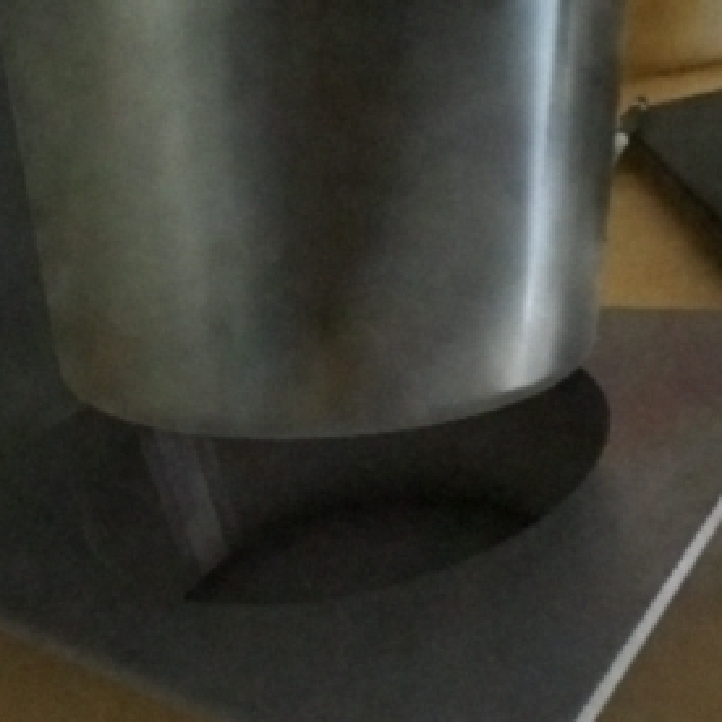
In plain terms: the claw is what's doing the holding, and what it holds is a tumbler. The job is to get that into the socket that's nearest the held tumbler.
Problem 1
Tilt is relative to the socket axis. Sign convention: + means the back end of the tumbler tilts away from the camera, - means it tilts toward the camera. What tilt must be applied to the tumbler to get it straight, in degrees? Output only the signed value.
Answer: -5
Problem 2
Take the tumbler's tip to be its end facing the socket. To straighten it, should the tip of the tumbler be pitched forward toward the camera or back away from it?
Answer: The tip should be pitched back away from the camera.
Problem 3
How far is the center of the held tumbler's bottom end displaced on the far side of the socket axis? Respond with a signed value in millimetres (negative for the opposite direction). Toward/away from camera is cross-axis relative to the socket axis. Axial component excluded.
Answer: +1.0
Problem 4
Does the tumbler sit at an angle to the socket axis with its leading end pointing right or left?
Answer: left
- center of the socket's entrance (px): (331, 442)
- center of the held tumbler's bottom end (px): (321, 350)
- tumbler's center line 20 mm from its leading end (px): (315, 203)
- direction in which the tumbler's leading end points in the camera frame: [0.08, 0.87, 0.48]
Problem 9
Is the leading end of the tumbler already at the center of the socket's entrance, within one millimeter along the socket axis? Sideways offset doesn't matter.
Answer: no
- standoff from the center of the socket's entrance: 14.3 mm
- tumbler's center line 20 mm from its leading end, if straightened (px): (290, 210)
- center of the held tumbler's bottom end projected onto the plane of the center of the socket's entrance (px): (340, 436)
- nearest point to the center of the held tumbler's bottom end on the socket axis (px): (311, 355)
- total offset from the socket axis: 1.9 mm
